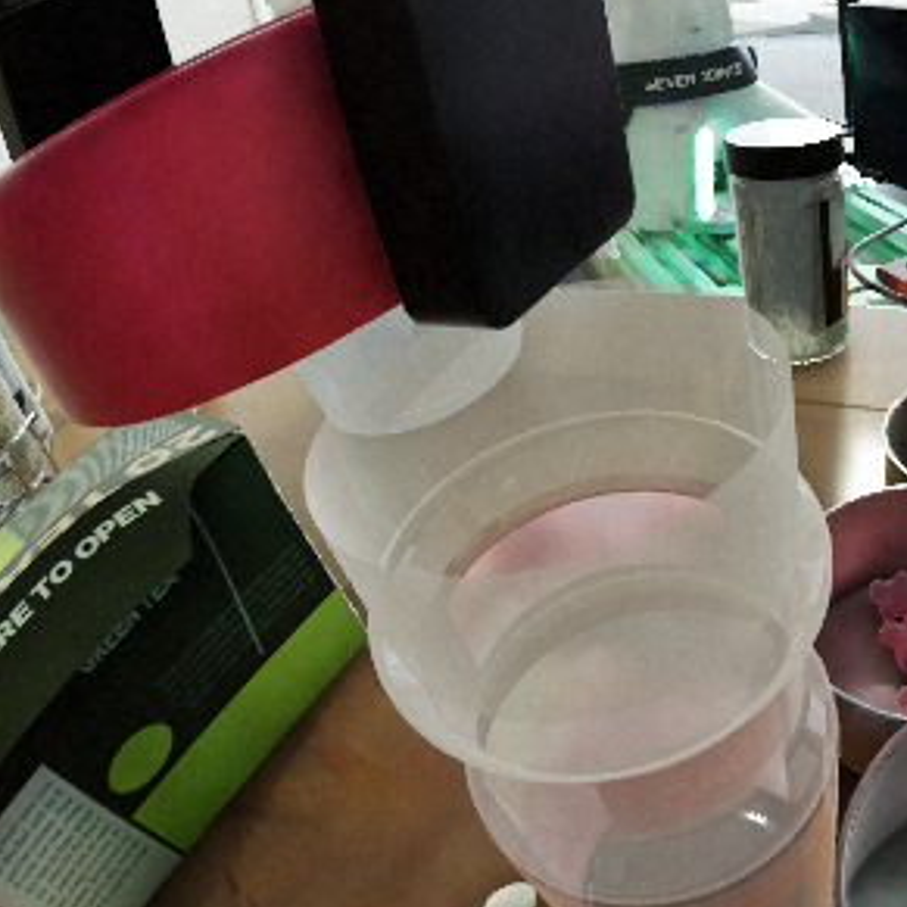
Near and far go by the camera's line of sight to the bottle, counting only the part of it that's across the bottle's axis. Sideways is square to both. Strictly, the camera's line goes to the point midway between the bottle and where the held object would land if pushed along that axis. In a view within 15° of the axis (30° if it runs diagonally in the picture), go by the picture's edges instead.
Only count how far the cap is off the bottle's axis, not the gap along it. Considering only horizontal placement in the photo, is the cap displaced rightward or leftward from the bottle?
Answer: It's displaced leftward.
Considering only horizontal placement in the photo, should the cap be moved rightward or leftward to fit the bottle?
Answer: It should be moved rightward.
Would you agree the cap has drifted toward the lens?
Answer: No
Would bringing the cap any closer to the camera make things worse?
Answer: No
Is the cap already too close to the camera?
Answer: No
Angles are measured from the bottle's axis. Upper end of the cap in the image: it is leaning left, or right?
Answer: left
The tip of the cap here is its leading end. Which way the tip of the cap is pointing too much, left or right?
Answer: It points too much to the right.
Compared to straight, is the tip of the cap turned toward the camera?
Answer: No
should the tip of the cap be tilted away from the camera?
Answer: no
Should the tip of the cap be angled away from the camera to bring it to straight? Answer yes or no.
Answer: no
